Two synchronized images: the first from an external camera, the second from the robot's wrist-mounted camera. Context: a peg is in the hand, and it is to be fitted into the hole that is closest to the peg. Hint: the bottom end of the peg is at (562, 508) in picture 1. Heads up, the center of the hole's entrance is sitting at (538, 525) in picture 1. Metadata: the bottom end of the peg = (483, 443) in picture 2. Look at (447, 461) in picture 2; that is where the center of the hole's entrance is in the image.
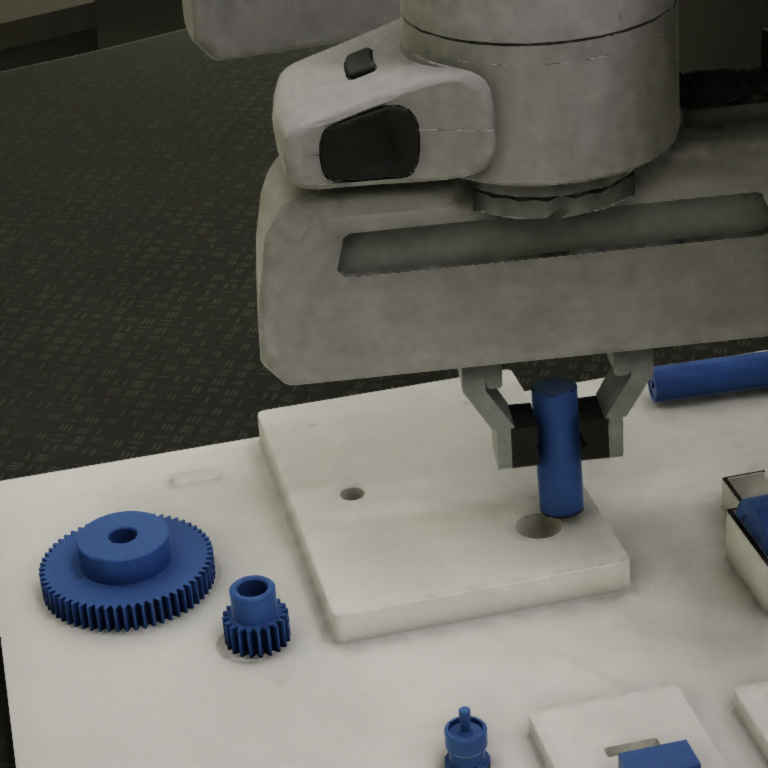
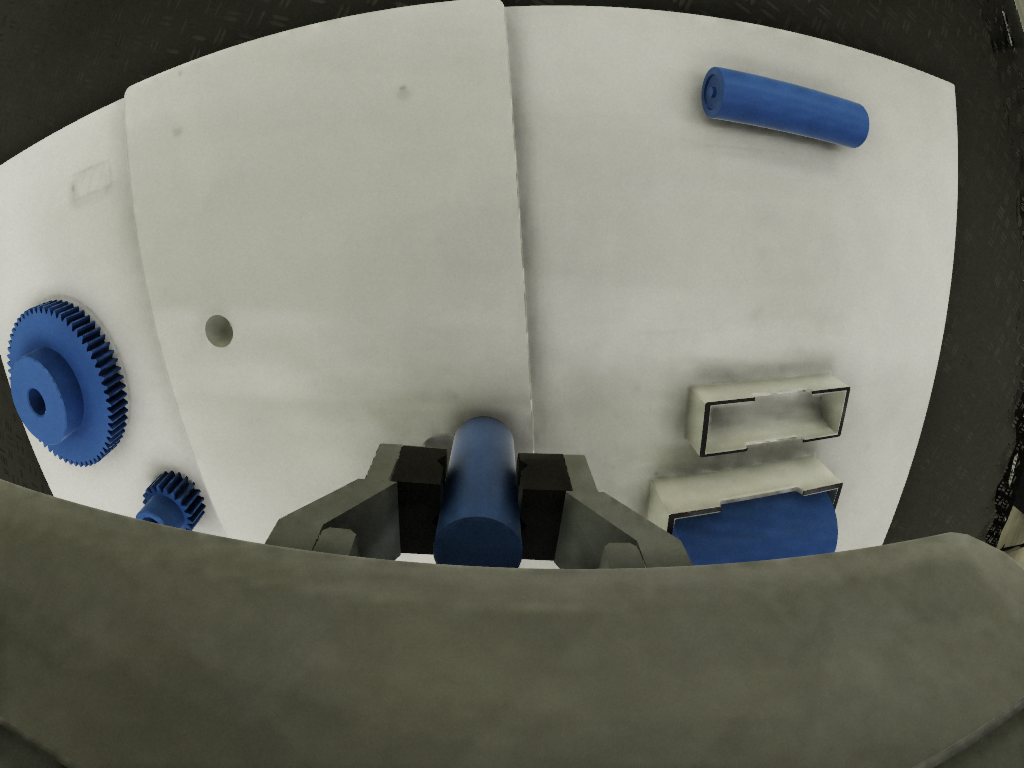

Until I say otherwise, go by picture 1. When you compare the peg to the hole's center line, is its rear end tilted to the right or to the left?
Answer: left

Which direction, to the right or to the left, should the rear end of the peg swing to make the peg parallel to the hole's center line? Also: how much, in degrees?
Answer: 2° right

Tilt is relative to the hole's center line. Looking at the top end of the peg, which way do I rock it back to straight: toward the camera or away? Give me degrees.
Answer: Toward the camera, 4°

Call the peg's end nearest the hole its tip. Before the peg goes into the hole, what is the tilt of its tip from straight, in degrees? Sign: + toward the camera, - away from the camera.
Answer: +4°

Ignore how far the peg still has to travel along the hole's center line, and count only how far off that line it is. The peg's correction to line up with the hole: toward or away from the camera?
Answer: Toward
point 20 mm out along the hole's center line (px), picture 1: (537, 477)
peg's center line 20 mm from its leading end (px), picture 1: (558, 459)
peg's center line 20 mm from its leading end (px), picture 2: (481, 479)
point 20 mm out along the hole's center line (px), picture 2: (442, 503)
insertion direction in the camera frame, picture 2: [-0.05, -0.37, 0.93]
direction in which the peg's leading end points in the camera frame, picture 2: [-0.03, -0.30, 0.95]
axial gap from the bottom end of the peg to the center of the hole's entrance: 1.5 mm
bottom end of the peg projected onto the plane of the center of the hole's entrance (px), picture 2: (483, 440)
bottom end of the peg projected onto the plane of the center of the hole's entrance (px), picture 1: (562, 512)

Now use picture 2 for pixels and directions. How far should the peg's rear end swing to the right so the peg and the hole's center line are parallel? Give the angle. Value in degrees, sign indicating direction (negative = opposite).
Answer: +1

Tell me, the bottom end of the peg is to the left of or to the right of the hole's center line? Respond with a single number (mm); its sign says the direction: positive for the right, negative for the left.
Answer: +9.3

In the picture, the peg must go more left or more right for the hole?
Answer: More left
